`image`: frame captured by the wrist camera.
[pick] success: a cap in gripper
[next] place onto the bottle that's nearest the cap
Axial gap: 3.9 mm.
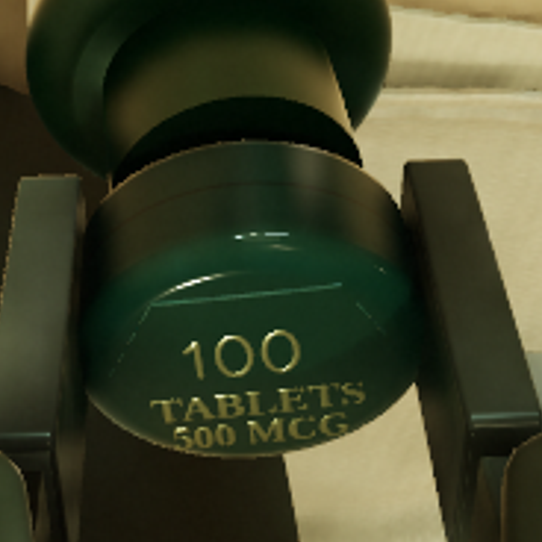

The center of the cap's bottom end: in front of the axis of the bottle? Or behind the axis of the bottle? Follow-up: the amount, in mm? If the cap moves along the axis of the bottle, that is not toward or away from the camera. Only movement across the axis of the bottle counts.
6.1 mm behind
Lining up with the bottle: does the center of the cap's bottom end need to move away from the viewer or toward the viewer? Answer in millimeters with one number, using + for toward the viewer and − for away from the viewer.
6.1
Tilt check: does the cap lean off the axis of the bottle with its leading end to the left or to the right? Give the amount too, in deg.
4° right
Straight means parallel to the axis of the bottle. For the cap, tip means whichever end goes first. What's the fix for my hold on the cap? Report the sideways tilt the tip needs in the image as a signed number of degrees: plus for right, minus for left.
-4°
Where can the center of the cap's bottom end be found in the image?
(243, 252)
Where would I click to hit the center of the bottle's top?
(238, 193)
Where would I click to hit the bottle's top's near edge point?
(219, 98)
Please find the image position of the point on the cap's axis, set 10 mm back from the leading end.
(250, 323)
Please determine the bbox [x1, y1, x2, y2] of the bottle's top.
[110, 95, 363, 280]
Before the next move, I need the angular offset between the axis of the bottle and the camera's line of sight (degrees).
47
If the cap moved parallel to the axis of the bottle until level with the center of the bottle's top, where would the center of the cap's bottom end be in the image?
(238, 228)
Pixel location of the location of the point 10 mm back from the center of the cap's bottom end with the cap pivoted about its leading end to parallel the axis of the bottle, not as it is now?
(256, 321)
